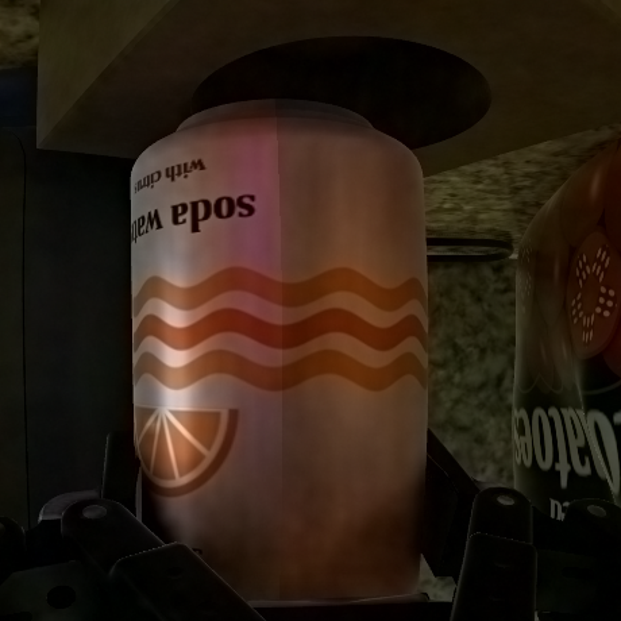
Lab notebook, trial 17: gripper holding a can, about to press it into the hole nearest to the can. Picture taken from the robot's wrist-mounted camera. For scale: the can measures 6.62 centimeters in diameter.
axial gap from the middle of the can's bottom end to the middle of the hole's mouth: 3.1 mm
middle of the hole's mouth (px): (341, 108)
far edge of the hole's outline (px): (339, 157)

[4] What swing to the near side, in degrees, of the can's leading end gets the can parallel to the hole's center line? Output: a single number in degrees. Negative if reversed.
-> -3

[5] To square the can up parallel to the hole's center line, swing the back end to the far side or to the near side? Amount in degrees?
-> near side, 3°
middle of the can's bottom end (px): (275, 133)
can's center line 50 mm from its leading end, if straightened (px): (285, 346)
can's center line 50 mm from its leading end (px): (280, 346)
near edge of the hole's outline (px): (343, 36)

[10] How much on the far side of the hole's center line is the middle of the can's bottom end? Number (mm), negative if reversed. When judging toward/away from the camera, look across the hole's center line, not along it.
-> 6.2

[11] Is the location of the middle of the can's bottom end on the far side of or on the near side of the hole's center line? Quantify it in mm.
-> far side, 6.2 mm
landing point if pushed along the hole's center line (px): (274, 122)

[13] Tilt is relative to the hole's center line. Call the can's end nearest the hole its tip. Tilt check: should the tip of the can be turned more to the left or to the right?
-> left

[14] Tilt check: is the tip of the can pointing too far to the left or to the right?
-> right
